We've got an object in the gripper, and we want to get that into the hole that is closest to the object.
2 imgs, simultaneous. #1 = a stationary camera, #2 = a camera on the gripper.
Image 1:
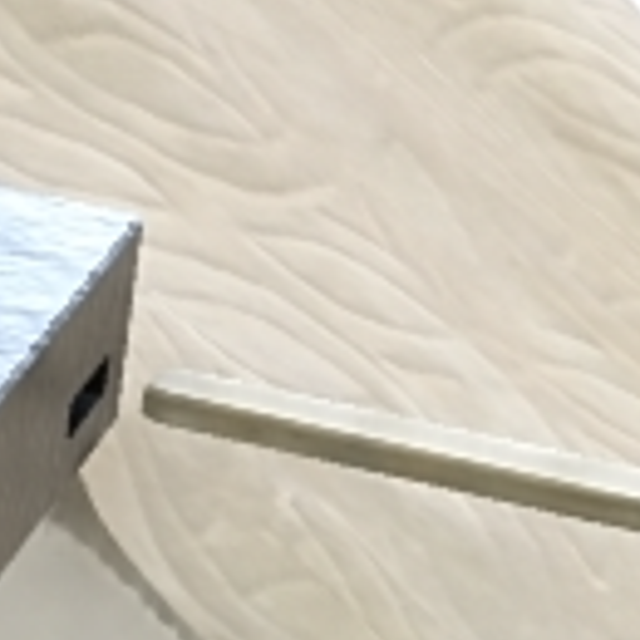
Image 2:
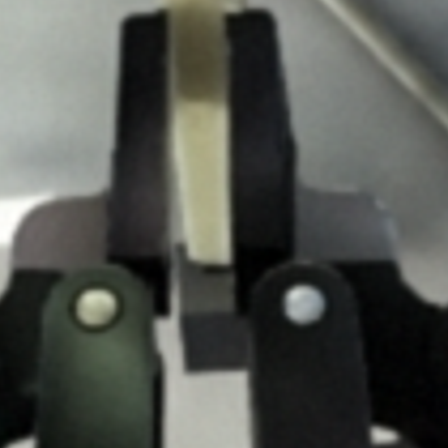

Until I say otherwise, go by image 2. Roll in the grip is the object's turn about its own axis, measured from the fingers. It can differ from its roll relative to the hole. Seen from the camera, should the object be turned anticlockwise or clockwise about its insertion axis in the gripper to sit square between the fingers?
Anticlockwise

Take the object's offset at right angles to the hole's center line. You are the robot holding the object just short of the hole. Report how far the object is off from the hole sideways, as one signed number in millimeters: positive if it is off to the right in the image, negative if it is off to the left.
-3.5 mm

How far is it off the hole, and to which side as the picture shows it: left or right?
3.5 mm to the left

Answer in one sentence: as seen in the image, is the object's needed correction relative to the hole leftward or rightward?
Its needed correction is rightward.

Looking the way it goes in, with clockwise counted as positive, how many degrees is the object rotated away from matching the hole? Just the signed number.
+10
